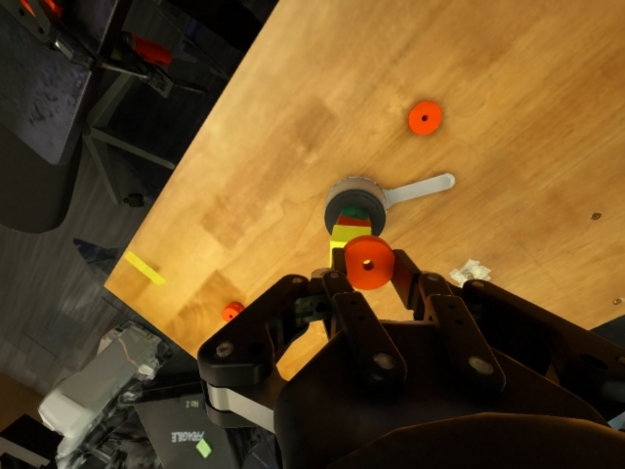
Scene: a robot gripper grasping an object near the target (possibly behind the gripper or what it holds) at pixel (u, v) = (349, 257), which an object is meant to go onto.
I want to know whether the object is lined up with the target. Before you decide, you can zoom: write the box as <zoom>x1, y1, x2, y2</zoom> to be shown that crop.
<zoom>290, 160, 440, 310</zoom>
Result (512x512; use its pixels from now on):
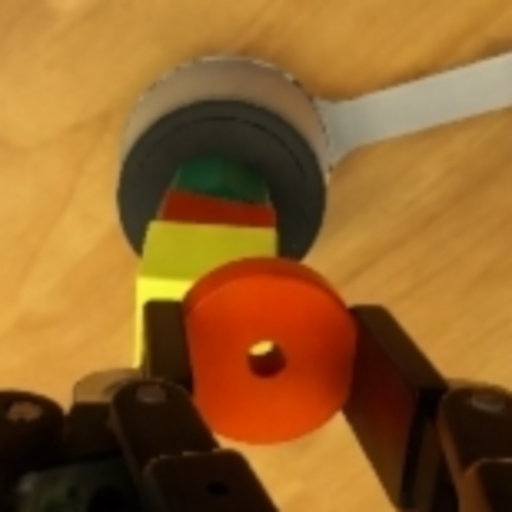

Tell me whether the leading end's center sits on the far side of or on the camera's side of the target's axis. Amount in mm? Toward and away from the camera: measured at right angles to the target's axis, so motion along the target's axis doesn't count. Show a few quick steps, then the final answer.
Leading end at (257, 339), target at (202, 333)
Gap along the axis ≈ 36.7 mm
Pushed straight on, it lands at (256, 269)
Its miss has a component of 67.7 px towards the camera
Scale that way ≈ 3.75 px/mm
Offset = 67.7 / 3.75 = 18.1 mm
Answer: Camera's side, 18.1 mm

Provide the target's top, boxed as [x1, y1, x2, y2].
[133, 277, 277, 389]

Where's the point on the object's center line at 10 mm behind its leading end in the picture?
(266, 362)

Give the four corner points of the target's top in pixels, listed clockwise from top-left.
(136, 277), (277, 287), (268, 389), (133, 376)

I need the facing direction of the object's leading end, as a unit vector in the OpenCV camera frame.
[0.04, -0.35, 0.94]

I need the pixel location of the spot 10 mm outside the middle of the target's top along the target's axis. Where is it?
(200, 352)

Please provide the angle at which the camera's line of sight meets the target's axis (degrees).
27°
